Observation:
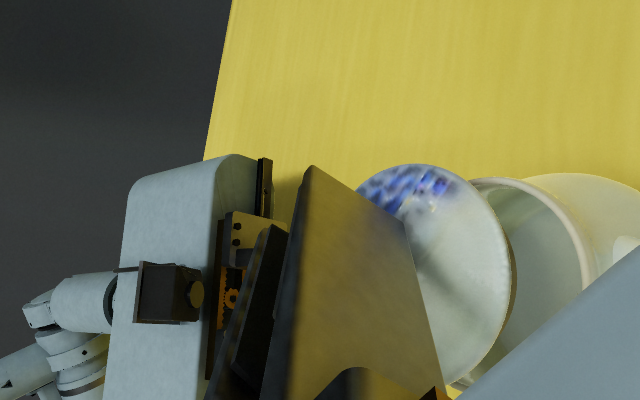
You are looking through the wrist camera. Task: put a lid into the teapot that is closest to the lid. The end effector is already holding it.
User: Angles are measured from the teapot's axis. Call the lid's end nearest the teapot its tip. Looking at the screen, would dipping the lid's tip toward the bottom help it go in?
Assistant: Yes
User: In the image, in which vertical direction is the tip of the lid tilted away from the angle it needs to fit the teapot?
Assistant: Up
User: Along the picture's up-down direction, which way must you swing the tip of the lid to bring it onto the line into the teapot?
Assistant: Downward
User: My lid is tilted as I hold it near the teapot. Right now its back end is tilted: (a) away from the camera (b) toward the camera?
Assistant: b
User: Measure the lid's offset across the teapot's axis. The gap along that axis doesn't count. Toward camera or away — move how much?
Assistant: 13.2 mm toward the camera.
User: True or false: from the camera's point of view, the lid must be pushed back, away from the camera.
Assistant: False
